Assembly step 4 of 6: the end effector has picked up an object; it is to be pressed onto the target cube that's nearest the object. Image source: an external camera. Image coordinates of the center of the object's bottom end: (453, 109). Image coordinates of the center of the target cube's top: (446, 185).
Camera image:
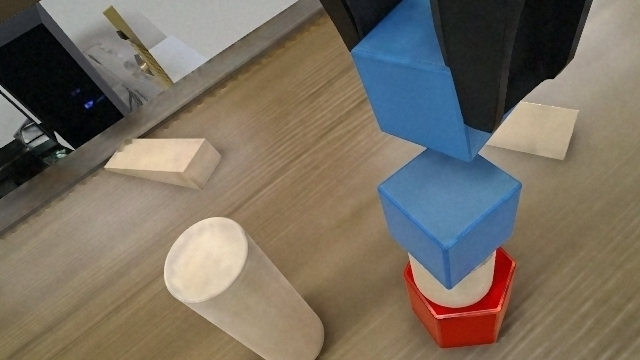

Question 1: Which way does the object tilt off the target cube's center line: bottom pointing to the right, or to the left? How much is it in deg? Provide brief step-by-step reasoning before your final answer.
Bottom at (453, 109)
10 mm back along its center line: (447, 81)
If it were straight, that would be at (452, 82)
The difference has a component of 5.0 px to the left
At about 4.05 px/mm, that's 5.0 / 4.05 = 1.2 mm
Its top leans asin(1.2 / 10) = 7° that way, so its bottom points to the right
Answer: Right, 7 deg
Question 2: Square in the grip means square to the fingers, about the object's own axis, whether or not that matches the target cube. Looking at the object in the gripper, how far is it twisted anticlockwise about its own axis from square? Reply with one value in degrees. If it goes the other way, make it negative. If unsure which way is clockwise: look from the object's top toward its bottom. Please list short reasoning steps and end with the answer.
Across its bottom, its midline runs from (410, 97) to (504, 123)
Square in the fingers, that would run from (416, 91) to (497, 131)
So it's rolled about 11° anticlockwise
Answer: 11
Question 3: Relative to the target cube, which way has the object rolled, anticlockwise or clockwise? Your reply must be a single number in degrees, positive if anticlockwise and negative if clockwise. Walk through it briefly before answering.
Across its bottom, its midline runs from (410, 97) to (504, 123)
Matched to the target cube, that would run from (417, 91) to (496, 131)
So it's rolled about 12° anticlockwise
Answer: 12
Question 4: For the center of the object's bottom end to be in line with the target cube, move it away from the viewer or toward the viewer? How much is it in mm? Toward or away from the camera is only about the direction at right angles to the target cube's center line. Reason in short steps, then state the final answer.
Bottom at (453, 109), target cube at (446, 185)
Gap along the axis ≈ 12.3 mm
Pushed straight on, it lands at (454, 139)
Its miss has a component of 45.5 px away from the viewer
Scale that way ≈ 2.71 px/mm
Offset = 45.5 / 2.71 = 16.8 mm
Answer: Toward, 16.8 mm
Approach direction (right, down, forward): [0.26, 0.59, 0.77]
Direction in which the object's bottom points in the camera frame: [0.37, 0.61, 0.70]
